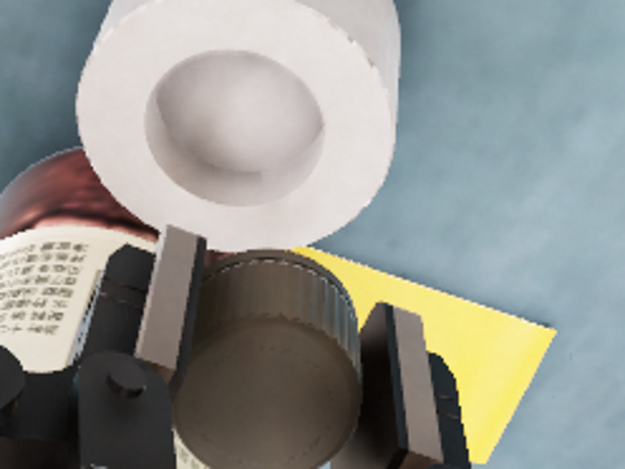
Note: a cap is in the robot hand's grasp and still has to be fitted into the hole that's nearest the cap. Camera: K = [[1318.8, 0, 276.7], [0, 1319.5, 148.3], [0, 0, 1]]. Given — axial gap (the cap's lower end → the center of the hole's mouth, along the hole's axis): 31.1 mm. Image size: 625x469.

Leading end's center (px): (266, 332)
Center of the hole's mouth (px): (233, 131)
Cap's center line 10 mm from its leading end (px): (265, 368)
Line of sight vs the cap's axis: 33.1°
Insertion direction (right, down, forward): [0.10, -0.57, 0.81]
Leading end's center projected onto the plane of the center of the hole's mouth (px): (285, 212)
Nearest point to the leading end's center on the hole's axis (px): (207, 245)
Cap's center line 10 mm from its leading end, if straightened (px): (259, 377)
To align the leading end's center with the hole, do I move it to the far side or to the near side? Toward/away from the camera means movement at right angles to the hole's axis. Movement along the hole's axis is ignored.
Near side
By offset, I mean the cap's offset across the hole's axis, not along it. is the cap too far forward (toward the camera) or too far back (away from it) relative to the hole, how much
too far back, 15.4 mm
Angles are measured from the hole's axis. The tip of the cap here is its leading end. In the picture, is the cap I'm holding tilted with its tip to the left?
Yes
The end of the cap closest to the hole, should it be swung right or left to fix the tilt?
It should be swung right.
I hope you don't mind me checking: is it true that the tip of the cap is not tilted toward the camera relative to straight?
Yes
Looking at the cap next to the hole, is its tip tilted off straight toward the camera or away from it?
Its tip is tilted off away from the camera.
